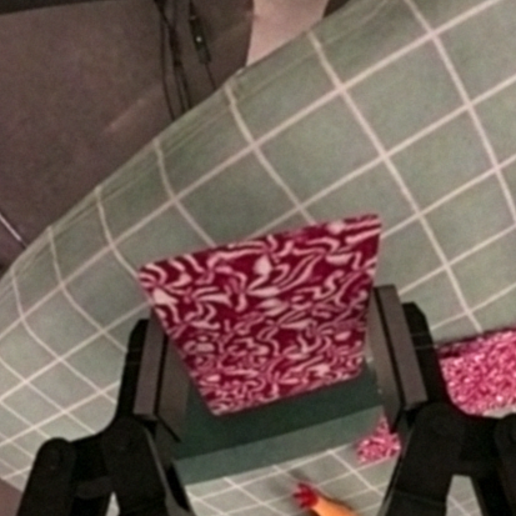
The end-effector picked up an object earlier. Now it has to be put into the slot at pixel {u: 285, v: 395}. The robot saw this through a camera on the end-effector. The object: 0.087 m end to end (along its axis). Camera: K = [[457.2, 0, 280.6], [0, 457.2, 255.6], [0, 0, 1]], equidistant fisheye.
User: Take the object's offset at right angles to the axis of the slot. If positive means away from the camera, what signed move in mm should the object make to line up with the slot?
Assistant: +16.3 mm
